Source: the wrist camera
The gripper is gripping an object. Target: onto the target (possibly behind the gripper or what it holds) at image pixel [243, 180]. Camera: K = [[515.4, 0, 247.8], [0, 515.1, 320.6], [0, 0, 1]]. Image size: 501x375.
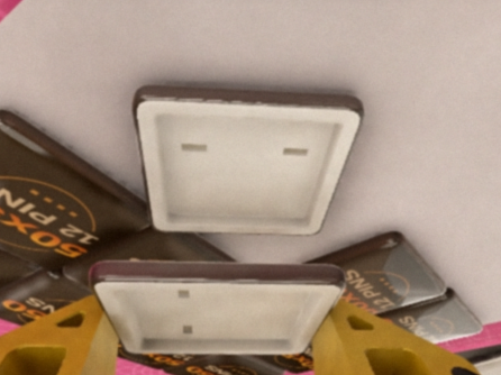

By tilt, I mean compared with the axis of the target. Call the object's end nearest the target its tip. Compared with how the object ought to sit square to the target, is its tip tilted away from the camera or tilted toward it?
Toward it
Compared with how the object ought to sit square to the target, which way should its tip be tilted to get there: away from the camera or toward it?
Away from the camera
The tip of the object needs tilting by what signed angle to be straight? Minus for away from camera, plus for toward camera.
-3.6°
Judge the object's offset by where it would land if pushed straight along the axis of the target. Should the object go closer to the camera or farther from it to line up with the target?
Closer
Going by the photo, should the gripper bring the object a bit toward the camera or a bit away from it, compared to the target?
A bit toward the camera, 5.6 mm.
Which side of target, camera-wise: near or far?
Far.
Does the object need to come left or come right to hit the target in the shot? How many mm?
Right, 6.6 mm
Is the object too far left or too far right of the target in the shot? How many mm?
Left, 6.6 mm
